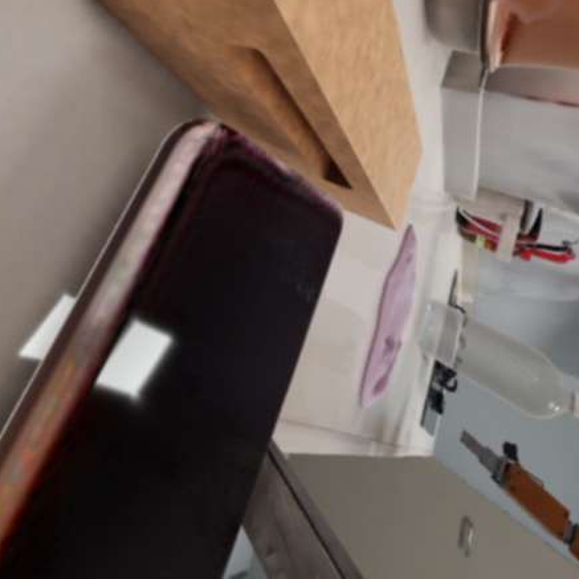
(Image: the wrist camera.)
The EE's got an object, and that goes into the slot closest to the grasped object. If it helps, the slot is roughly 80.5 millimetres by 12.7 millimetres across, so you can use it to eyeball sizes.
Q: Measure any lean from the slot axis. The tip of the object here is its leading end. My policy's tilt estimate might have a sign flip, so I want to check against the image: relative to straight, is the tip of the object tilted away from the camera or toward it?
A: The tip is tilted toward the camera.
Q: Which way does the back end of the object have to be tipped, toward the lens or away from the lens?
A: Toward the lens
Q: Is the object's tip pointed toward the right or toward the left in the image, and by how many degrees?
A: Toward the left, 2°
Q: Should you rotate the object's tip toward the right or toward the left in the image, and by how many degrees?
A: Toward the right, 2°
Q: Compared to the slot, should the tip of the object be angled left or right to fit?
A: Right.
